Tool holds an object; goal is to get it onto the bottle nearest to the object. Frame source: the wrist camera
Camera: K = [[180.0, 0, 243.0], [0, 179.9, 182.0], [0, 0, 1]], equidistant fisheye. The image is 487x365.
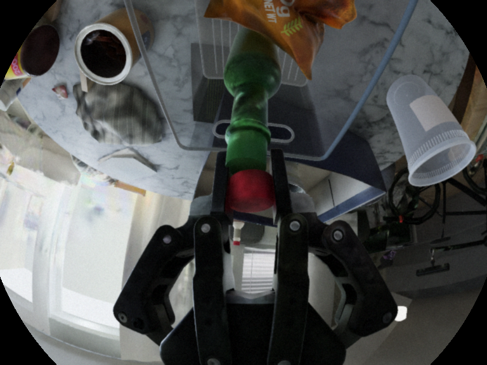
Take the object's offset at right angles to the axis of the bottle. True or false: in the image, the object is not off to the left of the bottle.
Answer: True
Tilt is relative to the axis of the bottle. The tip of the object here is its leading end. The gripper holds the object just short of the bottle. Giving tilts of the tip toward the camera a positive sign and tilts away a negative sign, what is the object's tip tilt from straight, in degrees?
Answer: -5.6°
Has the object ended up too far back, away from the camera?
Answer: Yes
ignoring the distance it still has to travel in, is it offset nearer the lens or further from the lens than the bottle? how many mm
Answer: further from the lens, 7.8 mm
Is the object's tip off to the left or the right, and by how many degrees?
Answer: The left, 4.9°
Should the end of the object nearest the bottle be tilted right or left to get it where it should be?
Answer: right
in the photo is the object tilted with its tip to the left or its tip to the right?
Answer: left
